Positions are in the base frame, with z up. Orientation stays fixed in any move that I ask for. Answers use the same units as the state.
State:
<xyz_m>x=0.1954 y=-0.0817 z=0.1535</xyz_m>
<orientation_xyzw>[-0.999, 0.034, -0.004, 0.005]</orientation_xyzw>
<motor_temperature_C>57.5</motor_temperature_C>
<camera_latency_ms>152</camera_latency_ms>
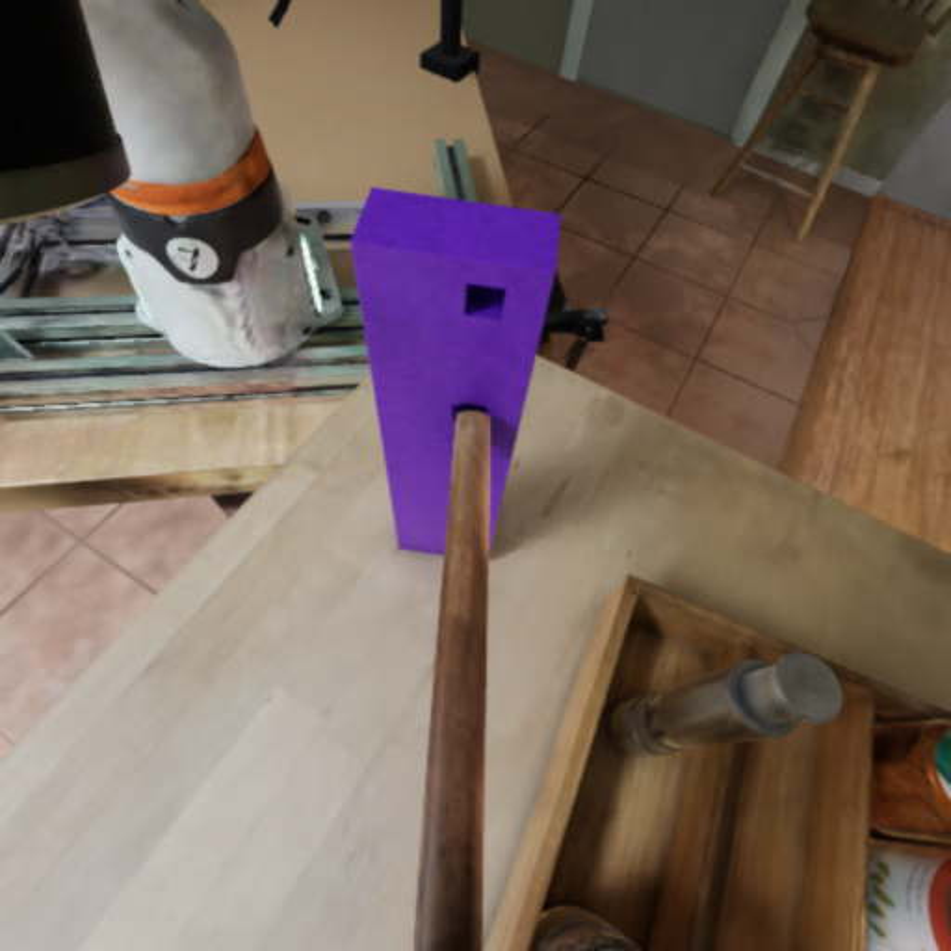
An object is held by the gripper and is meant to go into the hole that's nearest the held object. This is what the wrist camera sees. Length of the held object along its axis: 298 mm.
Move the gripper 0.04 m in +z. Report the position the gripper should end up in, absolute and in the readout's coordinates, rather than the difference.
x=0.1954 y=-0.0817 z=0.1935
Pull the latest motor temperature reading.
57.5 C
